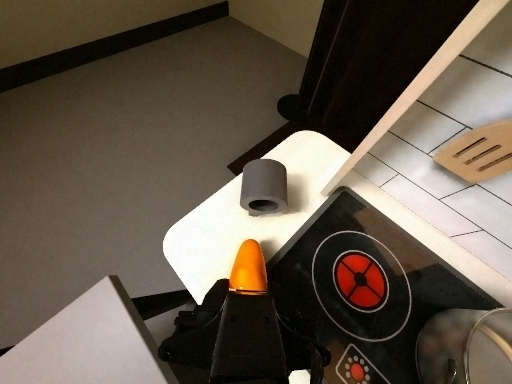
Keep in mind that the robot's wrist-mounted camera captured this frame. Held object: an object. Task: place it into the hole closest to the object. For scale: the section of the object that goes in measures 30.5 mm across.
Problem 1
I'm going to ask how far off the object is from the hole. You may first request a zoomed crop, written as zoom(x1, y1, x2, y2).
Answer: zoom(190, 170, 360, 340)
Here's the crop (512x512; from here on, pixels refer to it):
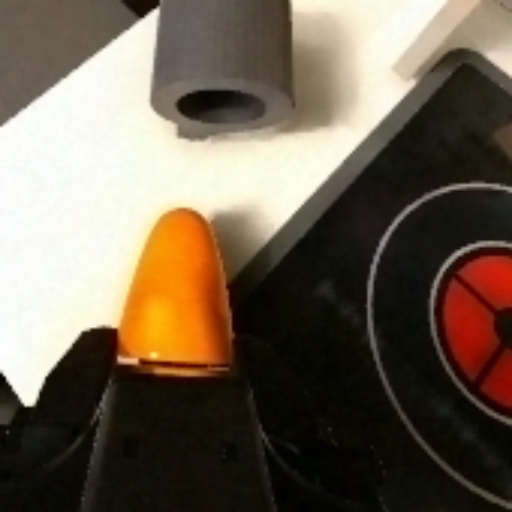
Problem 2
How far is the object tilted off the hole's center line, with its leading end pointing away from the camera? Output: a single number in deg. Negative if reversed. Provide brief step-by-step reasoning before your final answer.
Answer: If it were straight, the object would be seen about 79° from end-on
It's seen about 79° from end-on
Its back end leans 79 - 79 = 0°
Answer: 0
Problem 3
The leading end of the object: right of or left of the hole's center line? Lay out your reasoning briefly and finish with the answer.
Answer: Leading end at (184, 208), hole at (221, 108)
Gap along the axis ≈ 33.7 mm
Pushed straight in, it lands at (190, 118)
Its miss has a component of 30.5 px left
Scale that way ≈ 2.71 px/mm
Offset = 30.5 / 2.71 = 11.3 mm
Answer: Left
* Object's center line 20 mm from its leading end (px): (179, 269)
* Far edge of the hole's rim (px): (219, 124)
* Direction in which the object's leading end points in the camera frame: [0.06, -0.89, 0.45]
